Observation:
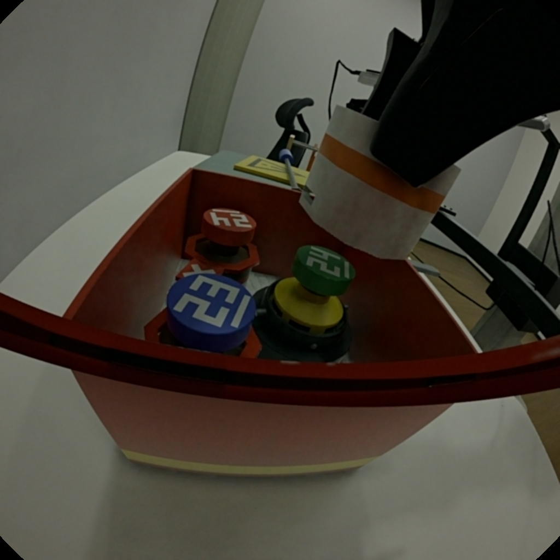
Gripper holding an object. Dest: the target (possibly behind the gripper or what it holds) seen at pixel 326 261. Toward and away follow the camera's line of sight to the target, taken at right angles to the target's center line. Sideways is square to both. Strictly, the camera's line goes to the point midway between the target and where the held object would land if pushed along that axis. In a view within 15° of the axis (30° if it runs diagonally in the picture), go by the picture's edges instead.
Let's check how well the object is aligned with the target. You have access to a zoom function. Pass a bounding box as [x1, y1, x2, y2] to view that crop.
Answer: [220, 170, 410, 360]
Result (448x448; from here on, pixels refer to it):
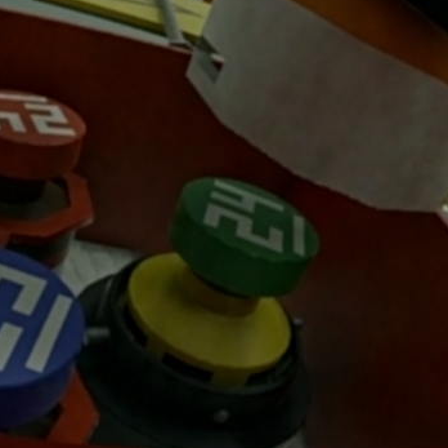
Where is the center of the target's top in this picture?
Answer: (252, 215)
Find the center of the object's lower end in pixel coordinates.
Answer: (325, 115)
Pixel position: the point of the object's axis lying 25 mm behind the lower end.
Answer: (376, 14)
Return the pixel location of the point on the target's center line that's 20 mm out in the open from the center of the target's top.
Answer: (286, 136)
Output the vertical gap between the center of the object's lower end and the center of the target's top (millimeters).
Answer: 26.0 mm
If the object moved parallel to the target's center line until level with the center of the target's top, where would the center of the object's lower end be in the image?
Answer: (279, 215)
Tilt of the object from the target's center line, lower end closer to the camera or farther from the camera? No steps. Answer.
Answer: Farther
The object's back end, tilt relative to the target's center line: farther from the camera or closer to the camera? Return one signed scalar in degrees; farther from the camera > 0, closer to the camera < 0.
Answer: -7
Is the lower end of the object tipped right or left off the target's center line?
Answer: Left
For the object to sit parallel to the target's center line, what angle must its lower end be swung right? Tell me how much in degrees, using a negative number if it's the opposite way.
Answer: 3
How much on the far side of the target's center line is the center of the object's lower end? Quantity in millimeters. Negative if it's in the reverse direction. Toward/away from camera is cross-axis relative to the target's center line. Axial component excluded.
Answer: 6.6
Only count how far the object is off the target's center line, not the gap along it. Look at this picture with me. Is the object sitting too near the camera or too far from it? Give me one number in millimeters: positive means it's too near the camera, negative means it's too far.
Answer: -6.6 mm
